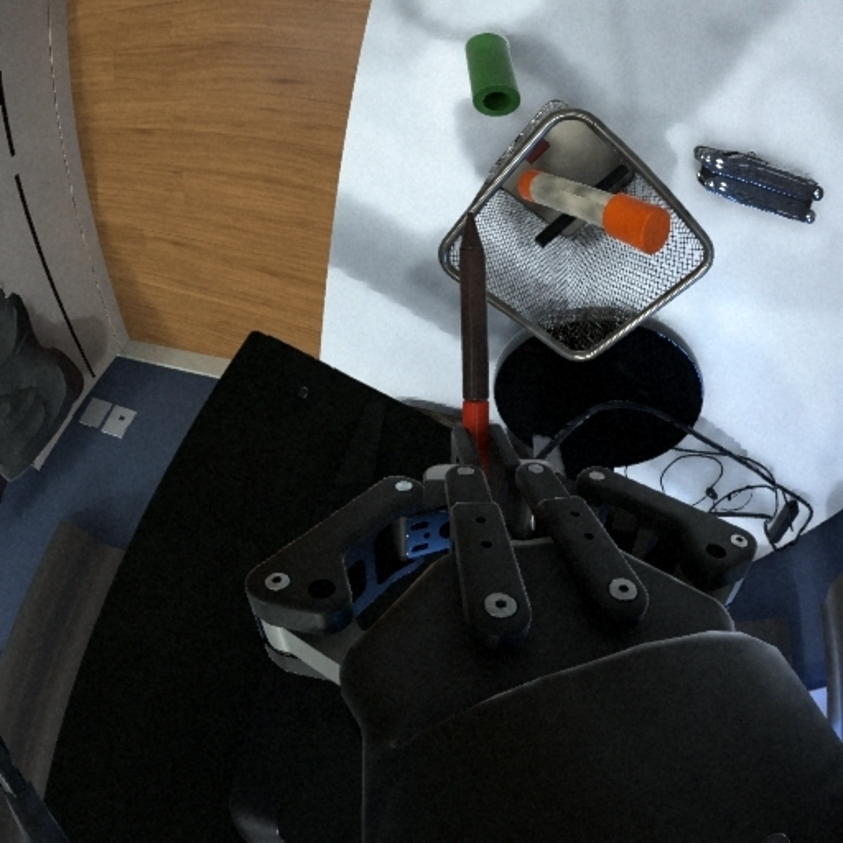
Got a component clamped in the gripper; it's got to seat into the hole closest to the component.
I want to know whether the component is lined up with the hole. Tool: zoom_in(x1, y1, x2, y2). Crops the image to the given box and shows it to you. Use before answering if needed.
zoom_in(320, 70, 590, 340)
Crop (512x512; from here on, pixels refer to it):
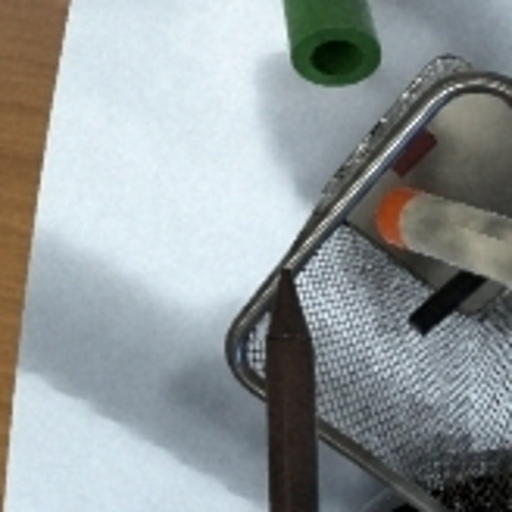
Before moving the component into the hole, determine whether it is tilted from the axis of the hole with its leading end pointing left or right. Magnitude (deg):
2.6° right
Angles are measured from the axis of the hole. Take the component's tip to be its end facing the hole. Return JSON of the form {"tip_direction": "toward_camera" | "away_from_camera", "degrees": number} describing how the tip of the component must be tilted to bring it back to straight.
{"tip_direction": "away_from_camera", "degrees": 11.9}
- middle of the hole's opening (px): (336, 58)
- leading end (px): (285, 268)
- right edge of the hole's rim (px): (363, 56)
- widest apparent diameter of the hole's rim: 53 px
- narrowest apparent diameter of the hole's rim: 35 px
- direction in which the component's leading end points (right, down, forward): [-0.03, -0.99, -0.14]
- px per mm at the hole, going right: 4.1
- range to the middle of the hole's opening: 21.7 cm
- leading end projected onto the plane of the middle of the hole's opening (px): (265, 64)
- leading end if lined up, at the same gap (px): (368, 262)
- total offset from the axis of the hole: 17 mm
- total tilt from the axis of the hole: 12.2°
